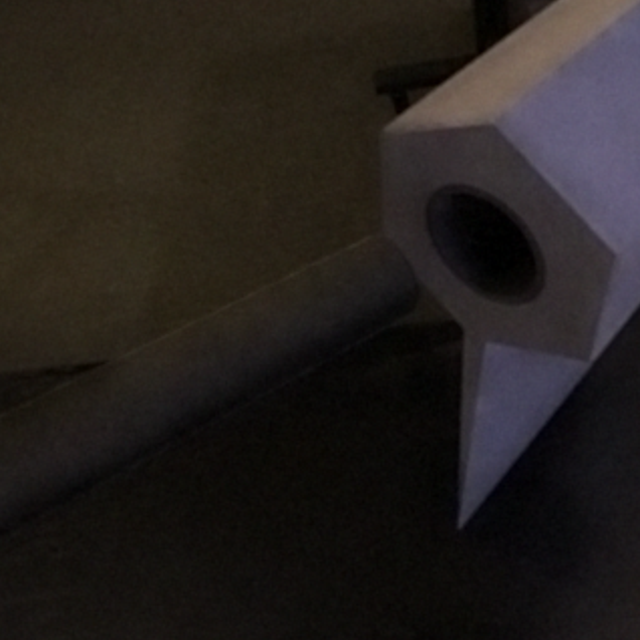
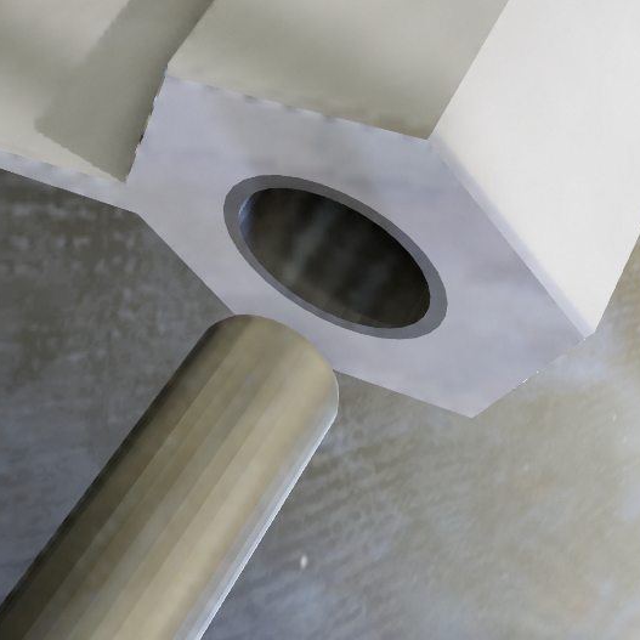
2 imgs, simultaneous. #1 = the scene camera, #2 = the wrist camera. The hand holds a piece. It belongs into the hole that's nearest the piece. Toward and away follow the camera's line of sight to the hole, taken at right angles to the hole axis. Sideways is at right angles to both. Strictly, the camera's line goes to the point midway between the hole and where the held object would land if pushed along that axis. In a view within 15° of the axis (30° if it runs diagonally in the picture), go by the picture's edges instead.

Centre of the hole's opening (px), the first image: [482, 246]
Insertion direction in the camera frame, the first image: [0.66, -0.53, 0.53]
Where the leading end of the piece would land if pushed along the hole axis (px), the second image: [352, 235]
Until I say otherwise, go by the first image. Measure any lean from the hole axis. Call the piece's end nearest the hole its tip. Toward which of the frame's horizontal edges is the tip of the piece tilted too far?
Toward the bottom edge
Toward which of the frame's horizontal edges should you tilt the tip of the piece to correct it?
Toward the top edge
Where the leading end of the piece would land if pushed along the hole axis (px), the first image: [457, 218]
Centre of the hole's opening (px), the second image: [332, 261]
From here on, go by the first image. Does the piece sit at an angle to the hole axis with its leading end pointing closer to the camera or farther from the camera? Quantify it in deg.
4° closer
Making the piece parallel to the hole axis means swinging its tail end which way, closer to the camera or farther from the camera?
Closer
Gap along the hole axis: 9.8 mm
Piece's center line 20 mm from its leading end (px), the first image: [214, 366]
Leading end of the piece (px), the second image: [275, 366]
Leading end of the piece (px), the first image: [397, 271]
